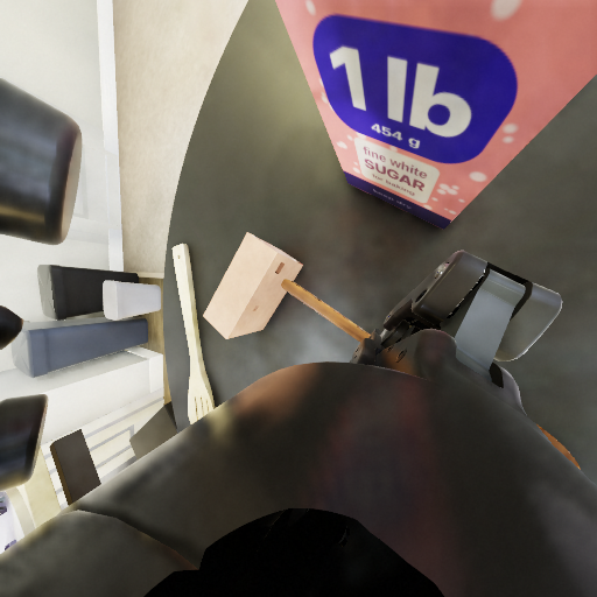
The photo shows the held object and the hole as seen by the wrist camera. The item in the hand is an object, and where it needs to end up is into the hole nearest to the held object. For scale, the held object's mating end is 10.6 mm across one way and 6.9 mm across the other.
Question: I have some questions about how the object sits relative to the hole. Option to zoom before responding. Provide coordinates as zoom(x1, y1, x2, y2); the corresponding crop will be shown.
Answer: zoom(220, 230, 340, 350)
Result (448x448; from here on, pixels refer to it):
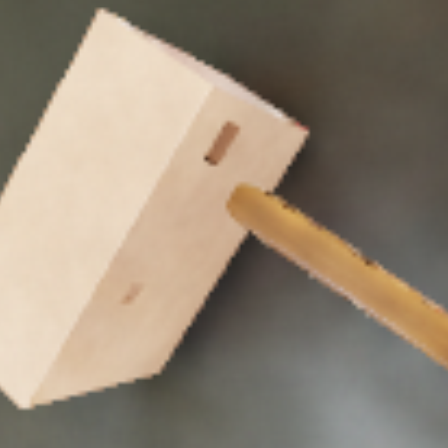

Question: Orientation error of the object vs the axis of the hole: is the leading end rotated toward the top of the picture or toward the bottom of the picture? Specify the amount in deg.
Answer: down, 2°

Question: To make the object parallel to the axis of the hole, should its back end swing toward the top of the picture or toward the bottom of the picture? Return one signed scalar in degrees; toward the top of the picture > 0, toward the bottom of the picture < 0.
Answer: -2

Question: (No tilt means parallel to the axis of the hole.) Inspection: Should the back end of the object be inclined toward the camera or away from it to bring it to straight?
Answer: The back end should be inclined 4° toward the camera.

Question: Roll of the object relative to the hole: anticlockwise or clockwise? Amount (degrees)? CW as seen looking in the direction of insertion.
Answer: Can't tell exactly from this view: somewhere between 39° clockwise and 8° anticlockwise. I'd look again from closer, or from another side.

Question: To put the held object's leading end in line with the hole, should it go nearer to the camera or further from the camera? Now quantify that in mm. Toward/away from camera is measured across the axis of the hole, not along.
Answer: Unclear from this view: probably between 6.0 mm nearer and 4.0 mm further. A closer look or another angle would help.

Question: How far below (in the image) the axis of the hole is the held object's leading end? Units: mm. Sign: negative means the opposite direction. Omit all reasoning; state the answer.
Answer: 8.2

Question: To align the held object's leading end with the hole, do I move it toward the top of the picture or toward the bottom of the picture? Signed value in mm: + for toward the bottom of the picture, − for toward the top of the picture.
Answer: -8.2
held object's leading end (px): (235, 194)
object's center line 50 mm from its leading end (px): (404, 311)
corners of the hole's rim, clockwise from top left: (226, 119), (241, 126), (217, 166), (202, 161)
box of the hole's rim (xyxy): [202, 119, 241, 166]
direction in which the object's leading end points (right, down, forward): [-0.79, -0.56, 0.25]
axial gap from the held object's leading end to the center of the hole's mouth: 9.8 mm
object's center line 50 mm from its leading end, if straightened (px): (399, 315)
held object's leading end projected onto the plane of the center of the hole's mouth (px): (206, 173)
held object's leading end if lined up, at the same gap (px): (251, 164)
